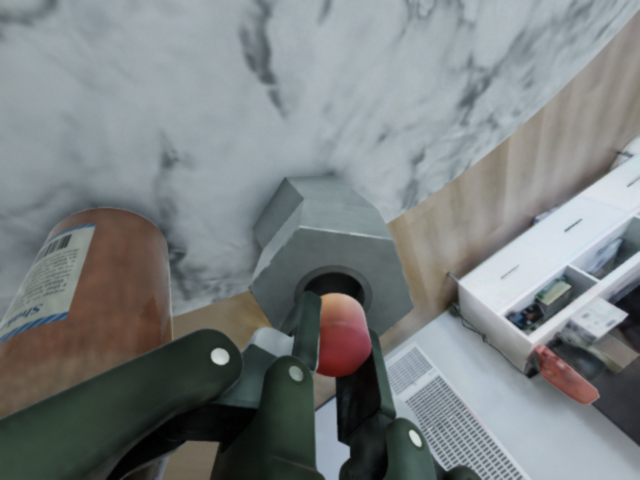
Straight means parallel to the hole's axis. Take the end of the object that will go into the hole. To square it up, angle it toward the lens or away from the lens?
Toward the lens
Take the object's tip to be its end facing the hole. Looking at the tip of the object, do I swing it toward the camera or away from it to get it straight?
Toward
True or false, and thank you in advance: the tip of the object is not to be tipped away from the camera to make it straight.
True
